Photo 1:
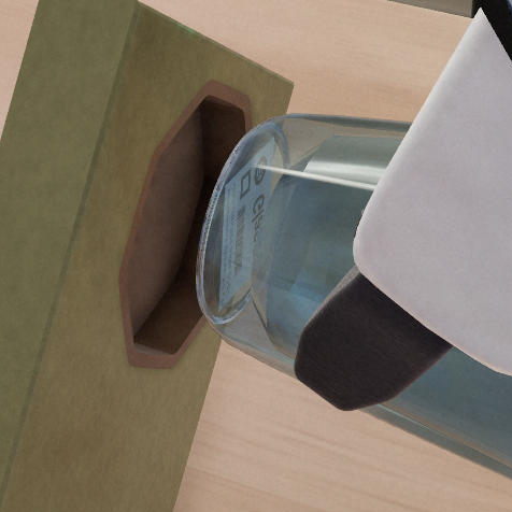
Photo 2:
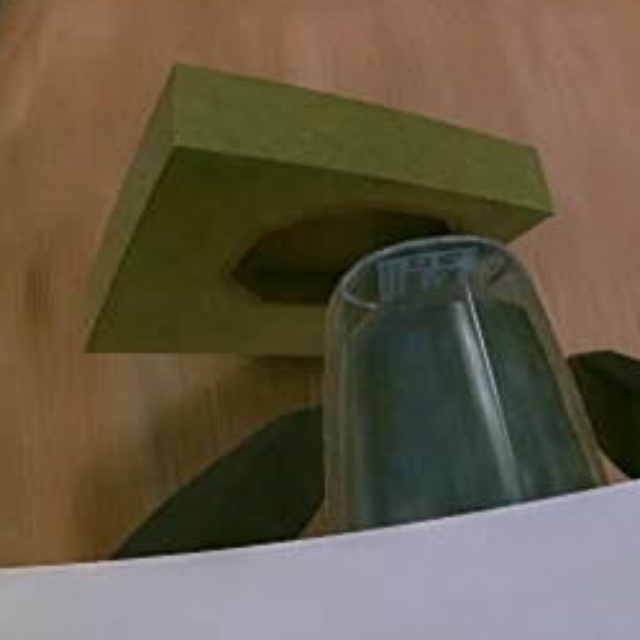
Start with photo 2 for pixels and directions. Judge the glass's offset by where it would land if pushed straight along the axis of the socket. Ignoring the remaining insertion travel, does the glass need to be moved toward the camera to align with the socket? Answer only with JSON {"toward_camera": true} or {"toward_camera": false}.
{"toward_camera": true}

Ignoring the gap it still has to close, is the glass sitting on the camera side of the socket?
No

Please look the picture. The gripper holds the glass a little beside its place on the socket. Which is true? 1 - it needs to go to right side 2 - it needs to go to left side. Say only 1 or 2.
2

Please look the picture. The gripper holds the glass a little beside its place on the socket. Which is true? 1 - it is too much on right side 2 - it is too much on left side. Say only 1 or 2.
1
